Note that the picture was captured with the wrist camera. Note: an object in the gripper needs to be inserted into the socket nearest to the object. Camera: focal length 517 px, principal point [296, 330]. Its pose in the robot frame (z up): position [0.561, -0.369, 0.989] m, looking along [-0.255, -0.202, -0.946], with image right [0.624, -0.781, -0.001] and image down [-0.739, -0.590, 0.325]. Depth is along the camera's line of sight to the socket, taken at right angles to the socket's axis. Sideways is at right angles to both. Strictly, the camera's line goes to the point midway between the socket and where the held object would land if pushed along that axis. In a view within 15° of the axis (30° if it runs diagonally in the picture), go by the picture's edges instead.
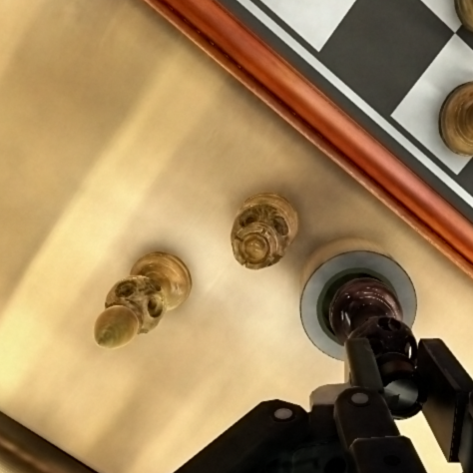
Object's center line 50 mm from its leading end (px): [385, 356]
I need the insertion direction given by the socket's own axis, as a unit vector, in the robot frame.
[0.00, 0.00, -1.00]
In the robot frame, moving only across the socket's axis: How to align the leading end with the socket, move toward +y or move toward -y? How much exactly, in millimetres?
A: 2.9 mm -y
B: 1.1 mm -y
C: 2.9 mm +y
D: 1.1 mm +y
D
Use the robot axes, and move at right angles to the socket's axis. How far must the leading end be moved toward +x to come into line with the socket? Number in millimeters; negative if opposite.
-1.6
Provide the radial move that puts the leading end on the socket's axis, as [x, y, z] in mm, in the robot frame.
[-1.6, 1.1, 0.0]
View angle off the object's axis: 19°
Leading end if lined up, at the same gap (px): [360, 313]
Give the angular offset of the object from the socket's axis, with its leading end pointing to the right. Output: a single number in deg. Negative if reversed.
-1
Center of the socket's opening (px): [358, 308]
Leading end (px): [364, 311]
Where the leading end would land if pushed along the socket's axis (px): [362, 307]
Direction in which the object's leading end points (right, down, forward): [-0.02, -0.33, 0.94]
